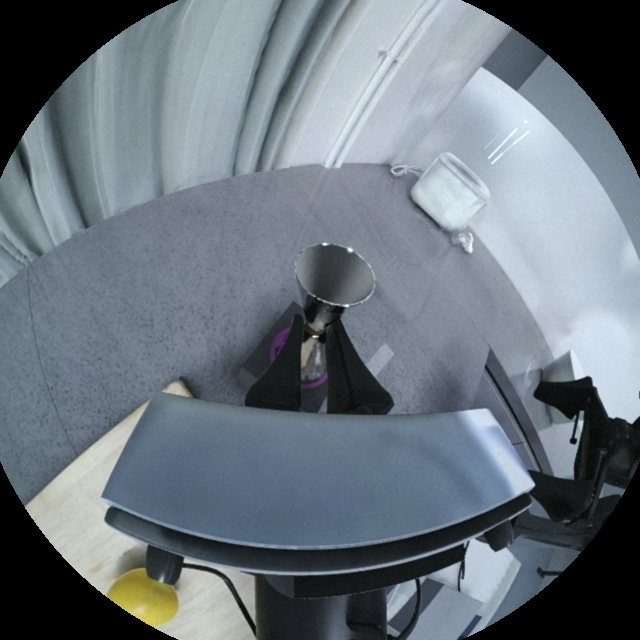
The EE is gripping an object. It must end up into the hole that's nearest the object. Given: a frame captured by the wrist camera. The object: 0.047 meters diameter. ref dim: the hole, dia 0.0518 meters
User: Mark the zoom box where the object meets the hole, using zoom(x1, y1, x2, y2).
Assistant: zoom(230, 230, 460, 460)
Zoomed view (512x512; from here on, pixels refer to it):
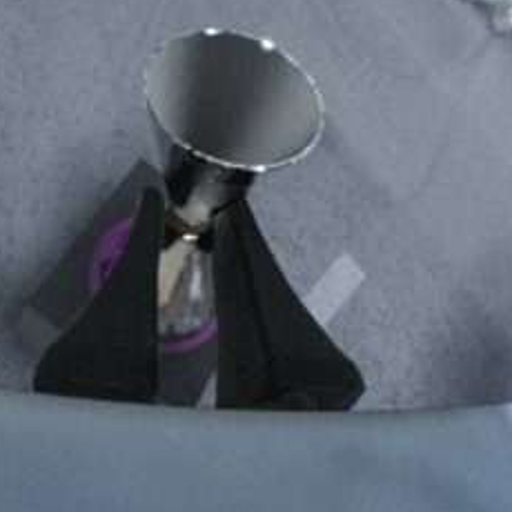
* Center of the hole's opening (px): (161, 280)
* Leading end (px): (162, 287)
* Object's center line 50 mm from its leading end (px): (184, 227)
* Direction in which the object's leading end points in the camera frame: [-0.20, 0.52, 0.83]
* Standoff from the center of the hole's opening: 7 mm
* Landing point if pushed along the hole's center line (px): (156, 292)
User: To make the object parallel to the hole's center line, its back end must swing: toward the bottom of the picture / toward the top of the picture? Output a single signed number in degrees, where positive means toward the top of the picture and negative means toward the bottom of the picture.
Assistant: -3.5
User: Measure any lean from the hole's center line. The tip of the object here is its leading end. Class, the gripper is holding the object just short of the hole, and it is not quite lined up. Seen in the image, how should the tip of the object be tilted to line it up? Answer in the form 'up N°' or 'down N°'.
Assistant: up 3.5°
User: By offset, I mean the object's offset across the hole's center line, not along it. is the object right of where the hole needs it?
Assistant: no
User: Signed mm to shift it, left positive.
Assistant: -2 mm
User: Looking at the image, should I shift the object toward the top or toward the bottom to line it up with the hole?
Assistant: Shift it toward the top of the image.
